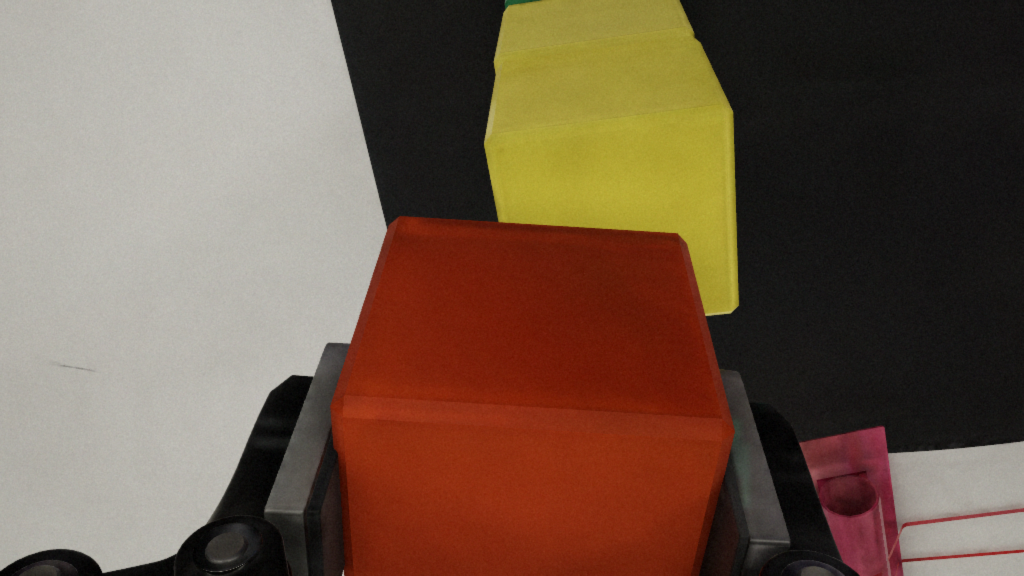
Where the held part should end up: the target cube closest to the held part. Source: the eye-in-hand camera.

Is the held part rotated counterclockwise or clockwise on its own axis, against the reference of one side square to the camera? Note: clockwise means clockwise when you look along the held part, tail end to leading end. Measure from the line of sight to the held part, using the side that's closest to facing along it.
Clockwise

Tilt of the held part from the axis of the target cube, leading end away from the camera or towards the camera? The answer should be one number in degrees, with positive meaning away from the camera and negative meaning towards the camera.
0

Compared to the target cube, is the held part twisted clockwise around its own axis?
Yes

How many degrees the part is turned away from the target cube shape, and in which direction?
12° clockwise

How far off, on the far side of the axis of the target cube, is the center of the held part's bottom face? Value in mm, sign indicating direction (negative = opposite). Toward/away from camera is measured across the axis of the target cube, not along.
3

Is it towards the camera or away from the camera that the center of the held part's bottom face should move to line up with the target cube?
Towards

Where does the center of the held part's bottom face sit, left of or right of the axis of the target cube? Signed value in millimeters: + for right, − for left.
-18
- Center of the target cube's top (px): (618, 233)
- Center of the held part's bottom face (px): (529, 339)
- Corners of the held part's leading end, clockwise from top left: (392, 212), (685, 230), (646, 447), (398, 432)
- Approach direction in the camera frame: [0.04, -0.53, 0.85]
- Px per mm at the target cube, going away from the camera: 4.2
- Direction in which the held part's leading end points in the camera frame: [0.04, -0.54, 0.84]
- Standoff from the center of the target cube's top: 33 mm
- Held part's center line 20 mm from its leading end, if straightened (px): (527, 410)
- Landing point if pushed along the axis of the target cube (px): (533, 249)
